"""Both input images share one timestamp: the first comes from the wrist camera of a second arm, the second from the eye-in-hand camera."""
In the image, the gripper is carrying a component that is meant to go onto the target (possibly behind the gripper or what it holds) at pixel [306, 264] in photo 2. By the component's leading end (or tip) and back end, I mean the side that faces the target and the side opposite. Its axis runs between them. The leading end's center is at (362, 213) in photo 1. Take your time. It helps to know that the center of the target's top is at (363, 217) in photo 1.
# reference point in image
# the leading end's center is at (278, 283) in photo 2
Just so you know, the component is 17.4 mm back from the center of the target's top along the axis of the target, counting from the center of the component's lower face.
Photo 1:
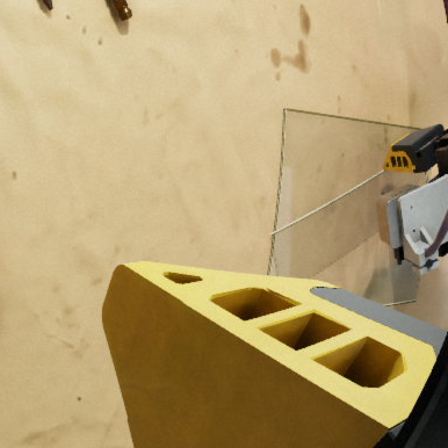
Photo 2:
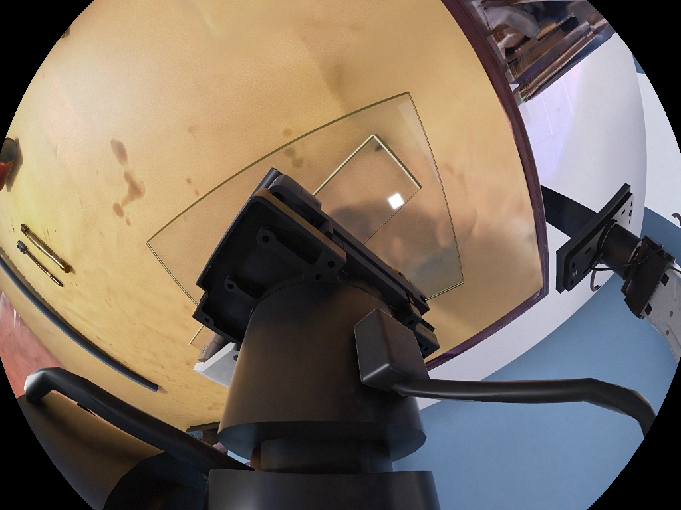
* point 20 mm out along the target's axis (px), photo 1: (377, 217)
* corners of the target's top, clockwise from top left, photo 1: (283, 107), (432, 129), (415, 301), (258, 322)
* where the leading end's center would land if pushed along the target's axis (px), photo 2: (281, 271)
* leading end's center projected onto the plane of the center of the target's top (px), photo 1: (350, 212)
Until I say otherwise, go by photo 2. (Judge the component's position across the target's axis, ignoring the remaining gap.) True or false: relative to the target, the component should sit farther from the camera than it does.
False
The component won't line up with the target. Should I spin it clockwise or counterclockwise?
Spin it 19.9° clockwise.
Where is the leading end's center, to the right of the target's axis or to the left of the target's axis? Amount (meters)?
left, 0.0201 m
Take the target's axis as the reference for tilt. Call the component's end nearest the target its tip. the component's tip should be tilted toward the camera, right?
yes
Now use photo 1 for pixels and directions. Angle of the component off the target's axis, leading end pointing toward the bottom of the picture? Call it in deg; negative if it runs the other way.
3.1
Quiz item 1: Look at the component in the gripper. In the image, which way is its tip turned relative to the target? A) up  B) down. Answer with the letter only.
B
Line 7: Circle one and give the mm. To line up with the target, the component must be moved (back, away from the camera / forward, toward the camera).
Back, away from the camera, 22.8 mm
